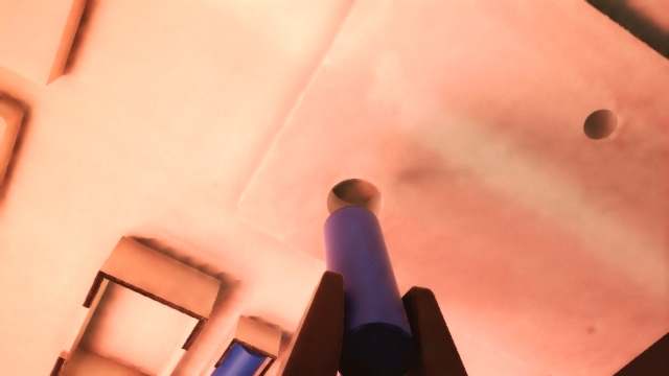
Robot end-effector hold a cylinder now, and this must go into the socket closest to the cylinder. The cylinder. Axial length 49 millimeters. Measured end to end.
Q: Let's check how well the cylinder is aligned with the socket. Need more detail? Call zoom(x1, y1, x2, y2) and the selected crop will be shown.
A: zoom(190, 76, 490, 376)
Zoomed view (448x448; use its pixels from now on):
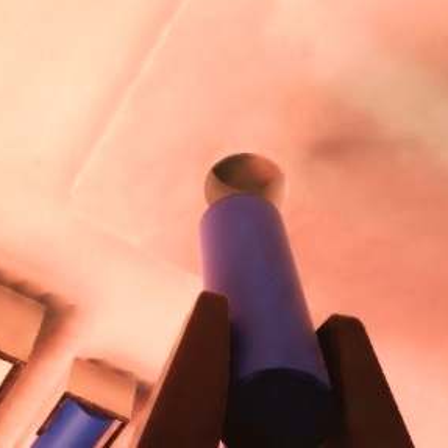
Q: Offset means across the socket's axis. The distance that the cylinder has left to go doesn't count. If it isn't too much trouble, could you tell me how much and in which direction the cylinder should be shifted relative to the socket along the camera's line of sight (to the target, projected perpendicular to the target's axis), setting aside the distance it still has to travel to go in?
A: 4 mm away from the camera
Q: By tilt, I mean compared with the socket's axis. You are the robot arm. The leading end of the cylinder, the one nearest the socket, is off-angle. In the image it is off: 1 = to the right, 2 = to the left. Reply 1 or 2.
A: 2
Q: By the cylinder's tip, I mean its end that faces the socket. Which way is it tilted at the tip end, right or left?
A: left
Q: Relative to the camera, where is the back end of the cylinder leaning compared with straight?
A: Toward the camera
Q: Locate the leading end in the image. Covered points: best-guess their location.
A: [241, 230]
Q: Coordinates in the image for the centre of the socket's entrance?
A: [246, 190]
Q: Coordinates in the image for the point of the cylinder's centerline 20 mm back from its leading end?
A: [252, 291]
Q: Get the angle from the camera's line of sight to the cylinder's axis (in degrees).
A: 30°
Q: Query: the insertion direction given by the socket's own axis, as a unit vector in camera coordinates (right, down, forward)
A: [0.05, -0.50, 0.87]
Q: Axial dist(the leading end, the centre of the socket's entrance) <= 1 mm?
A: No
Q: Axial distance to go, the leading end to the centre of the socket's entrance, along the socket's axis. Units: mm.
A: 20 mm
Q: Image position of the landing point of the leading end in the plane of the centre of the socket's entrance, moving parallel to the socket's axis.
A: [242, 175]
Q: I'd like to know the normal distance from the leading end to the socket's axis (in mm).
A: 4 mm
